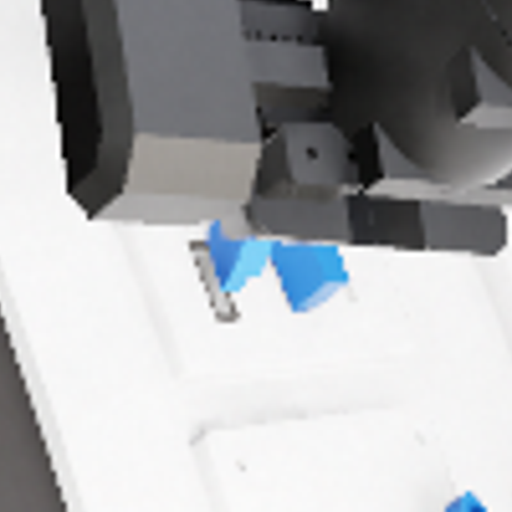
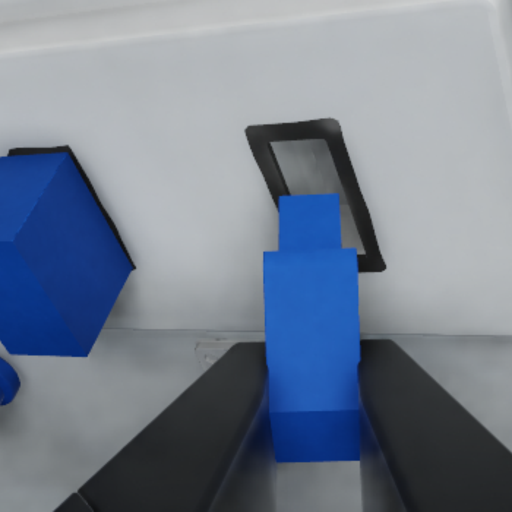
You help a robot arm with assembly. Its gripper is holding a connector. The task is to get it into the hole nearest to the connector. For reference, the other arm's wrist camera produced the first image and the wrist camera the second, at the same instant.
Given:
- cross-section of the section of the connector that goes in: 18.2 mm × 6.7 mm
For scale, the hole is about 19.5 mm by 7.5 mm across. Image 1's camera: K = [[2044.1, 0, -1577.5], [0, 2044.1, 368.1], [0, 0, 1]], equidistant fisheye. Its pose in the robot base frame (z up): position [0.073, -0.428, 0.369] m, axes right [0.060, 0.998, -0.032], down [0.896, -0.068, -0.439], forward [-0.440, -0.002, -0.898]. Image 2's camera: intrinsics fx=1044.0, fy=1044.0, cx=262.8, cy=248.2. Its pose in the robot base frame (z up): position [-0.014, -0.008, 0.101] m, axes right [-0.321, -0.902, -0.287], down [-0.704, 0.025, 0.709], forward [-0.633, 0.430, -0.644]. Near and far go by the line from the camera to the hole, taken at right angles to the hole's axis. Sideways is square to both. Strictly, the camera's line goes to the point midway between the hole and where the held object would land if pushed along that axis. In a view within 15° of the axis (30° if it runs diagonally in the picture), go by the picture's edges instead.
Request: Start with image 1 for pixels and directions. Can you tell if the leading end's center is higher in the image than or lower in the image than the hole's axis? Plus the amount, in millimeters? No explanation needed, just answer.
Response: Higher, 2.5 mm
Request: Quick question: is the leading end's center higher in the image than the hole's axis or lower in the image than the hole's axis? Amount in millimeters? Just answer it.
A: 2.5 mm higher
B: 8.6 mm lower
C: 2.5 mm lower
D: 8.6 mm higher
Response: A
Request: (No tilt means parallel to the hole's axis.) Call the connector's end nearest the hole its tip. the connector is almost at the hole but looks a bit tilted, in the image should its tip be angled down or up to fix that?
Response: its tip should be angled up.
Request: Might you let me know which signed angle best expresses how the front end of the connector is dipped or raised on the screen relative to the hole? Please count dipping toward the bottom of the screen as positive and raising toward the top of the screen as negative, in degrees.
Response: +10°
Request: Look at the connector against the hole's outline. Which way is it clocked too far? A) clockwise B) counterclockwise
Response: A
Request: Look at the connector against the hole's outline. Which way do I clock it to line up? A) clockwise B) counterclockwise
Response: B
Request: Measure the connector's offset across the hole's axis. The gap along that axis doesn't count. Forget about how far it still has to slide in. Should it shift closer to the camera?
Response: Yes
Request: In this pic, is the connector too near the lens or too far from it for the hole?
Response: Too far
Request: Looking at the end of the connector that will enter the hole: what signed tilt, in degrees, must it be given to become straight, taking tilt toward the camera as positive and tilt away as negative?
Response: 12°
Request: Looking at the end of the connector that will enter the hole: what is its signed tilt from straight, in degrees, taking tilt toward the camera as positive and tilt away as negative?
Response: -12°
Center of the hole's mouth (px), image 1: (214, 280)
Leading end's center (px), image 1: (222, 262)
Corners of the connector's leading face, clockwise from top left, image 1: (205, 232), (225, 233), (239, 292), (219, 291)
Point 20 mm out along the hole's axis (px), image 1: (259, 243)
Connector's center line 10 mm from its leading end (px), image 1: (237, 241)
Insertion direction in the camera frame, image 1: [0.03, 0.44, 0.90]
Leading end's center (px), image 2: (312, 249)
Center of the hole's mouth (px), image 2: (318, 202)
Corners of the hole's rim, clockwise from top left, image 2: (265, 141), (325, 137), (368, 259), (312, 259)
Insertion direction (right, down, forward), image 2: [0.29, -0.71, 0.64]
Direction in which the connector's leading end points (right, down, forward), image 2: [0.01, -0.74, 0.67]
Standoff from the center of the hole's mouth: 5.2 mm
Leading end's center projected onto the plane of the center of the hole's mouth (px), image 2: (323, 219)
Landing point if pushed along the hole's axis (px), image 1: (211, 271)
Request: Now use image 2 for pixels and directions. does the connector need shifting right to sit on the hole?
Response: no
